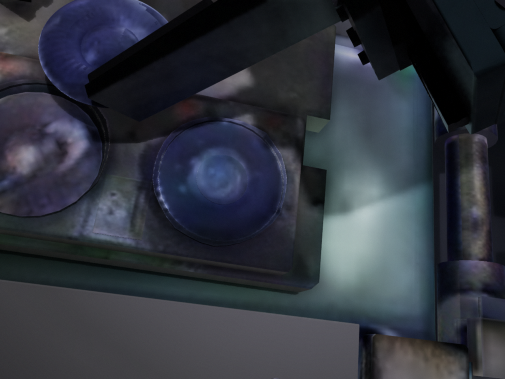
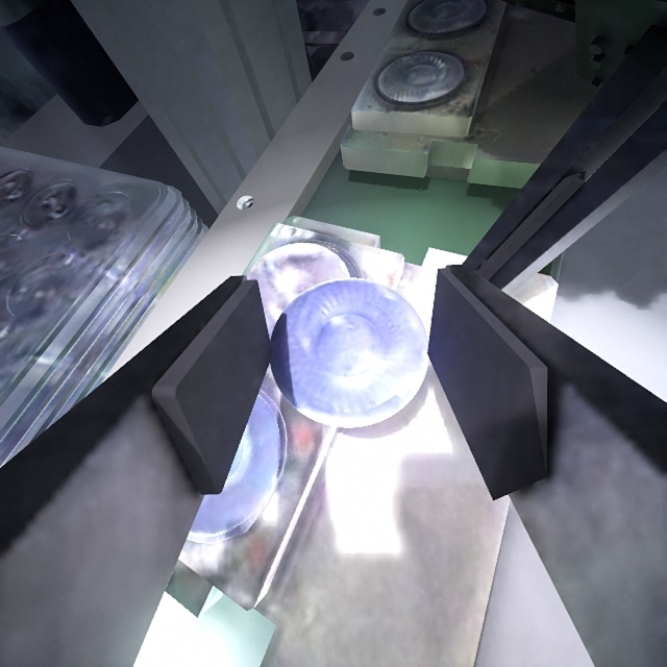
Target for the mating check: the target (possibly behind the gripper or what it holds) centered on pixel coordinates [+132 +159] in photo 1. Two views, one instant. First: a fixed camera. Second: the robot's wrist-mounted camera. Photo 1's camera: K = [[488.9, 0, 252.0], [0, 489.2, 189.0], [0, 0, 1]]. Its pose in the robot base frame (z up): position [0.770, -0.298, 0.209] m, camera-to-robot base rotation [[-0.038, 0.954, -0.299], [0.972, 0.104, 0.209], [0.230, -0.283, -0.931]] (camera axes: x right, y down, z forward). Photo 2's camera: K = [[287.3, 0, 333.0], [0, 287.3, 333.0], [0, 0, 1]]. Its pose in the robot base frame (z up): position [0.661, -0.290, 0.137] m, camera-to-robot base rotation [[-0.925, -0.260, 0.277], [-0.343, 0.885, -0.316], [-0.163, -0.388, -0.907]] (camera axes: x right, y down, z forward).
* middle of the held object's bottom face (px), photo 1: (111, 48)
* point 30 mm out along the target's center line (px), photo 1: (133, 125)
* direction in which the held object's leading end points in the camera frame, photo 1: [-0.19, 0.37, 0.91]
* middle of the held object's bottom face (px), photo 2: (347, 344)
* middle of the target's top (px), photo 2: (265, 366)
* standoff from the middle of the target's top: 19 mm
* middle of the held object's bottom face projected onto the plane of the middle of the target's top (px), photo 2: (354, 364)
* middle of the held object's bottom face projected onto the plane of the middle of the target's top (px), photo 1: (113, 77)
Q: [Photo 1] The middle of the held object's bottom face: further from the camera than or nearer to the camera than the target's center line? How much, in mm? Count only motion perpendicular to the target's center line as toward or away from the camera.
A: 32 mm further
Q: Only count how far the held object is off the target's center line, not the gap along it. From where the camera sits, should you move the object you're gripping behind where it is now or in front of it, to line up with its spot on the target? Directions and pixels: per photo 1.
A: In front
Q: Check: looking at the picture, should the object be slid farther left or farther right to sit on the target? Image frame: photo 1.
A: Farther right
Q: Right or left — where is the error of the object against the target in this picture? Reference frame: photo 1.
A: Left
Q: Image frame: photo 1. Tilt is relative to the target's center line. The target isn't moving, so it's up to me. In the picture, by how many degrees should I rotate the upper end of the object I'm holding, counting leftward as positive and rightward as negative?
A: -2°
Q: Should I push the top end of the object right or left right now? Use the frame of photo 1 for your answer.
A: Right
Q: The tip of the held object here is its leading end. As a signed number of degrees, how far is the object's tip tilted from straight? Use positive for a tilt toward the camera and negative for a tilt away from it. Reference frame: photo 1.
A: +5°
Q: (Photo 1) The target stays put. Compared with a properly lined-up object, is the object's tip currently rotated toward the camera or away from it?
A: The tip is rotated 5° toward the camera.
